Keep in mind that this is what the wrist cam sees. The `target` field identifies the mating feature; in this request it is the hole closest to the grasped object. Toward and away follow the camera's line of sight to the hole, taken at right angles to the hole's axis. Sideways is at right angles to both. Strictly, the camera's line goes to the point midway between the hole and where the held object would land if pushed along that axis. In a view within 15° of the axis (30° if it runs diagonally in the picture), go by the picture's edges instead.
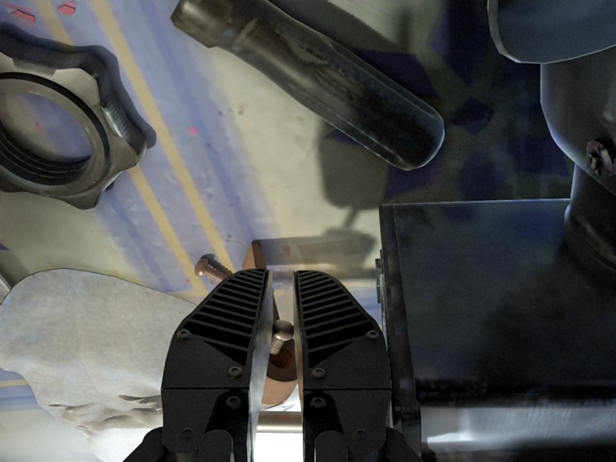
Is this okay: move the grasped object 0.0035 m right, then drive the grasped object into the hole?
No. Swing the grasped object's tail end 4° to the near side, pivoting on its leading end. Then make that move, and push it straight in.
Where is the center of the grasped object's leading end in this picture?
(271, 352)
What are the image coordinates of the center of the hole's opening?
(280, 356)
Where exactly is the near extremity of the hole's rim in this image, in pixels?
(274, 366)
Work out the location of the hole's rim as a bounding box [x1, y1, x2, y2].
[267, 345, 293, 368]
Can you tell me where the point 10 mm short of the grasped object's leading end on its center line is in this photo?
(280, 335)
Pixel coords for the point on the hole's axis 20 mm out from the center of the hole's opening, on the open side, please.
(297, 325)
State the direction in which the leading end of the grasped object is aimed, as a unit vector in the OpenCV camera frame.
[-0.35, 0.72, 0.60]
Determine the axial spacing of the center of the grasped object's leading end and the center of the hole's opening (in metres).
0.0021 m
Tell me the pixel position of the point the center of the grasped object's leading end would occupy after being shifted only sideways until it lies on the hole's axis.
(282, 353)
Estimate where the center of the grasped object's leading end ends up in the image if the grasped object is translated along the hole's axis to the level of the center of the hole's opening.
(270, 355)
